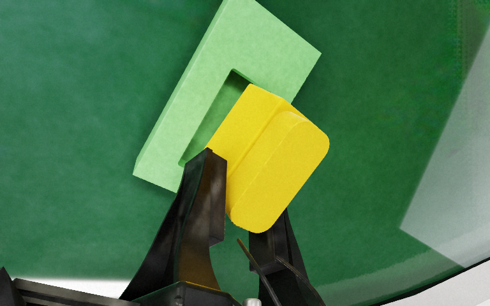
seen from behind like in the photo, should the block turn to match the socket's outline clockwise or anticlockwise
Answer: anticlockwise

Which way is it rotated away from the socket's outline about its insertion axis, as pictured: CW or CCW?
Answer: CW

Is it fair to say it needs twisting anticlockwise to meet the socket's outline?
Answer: Yes

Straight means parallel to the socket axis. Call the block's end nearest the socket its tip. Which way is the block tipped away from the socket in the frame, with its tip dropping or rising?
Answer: rising

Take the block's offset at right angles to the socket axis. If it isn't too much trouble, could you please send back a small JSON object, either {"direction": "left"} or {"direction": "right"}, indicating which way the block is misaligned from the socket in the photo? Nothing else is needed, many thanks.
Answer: {"direction": "right"}

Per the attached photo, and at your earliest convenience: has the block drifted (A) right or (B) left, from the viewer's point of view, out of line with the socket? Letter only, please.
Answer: A

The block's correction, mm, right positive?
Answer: -5 mm

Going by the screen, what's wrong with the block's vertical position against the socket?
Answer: It's low

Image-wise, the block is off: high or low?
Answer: Low

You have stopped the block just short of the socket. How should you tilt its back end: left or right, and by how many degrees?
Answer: Left, 7.5°

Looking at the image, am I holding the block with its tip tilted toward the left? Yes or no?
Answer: Yes
